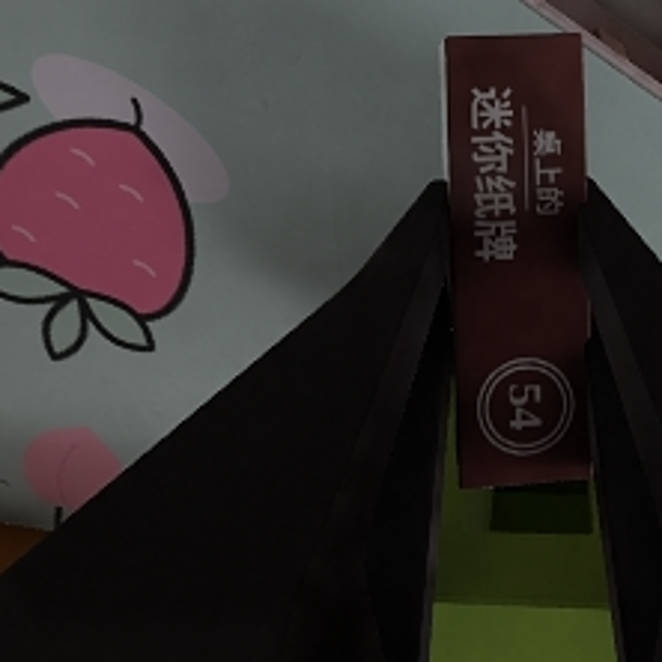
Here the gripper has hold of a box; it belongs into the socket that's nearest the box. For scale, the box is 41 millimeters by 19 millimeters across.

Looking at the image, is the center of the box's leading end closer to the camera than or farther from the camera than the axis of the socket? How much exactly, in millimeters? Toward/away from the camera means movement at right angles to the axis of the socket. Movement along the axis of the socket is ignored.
27 mm closer
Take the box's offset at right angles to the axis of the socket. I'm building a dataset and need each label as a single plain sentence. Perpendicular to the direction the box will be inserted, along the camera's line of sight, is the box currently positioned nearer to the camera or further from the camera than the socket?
It is positioned nearer to the camera.
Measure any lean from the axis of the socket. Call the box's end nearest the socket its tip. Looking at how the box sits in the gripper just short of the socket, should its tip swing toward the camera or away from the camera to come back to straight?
Its tip should swing 13.6° away from the camera.
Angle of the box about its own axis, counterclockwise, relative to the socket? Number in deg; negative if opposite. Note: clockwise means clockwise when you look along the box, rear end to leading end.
+10.8
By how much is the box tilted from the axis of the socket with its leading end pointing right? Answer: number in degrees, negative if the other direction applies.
-0.8
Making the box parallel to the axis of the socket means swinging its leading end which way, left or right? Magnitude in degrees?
0.8° right
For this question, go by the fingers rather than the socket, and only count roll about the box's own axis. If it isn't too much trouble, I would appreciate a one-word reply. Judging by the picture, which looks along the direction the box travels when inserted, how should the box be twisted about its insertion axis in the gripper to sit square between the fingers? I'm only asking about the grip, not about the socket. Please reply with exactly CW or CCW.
CW
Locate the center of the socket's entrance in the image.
[532, 439]
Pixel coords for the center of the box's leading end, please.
[511, 414]
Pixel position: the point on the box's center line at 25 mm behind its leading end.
[506, 262]
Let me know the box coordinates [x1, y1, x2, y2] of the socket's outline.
[461, 369, 593, 535]
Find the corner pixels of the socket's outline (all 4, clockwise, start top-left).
[486, 369], [585, 370], [593, 535], [461, 531]
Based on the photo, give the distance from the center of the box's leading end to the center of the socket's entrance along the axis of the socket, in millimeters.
28
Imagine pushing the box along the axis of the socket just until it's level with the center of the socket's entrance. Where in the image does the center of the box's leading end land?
[518, 555]
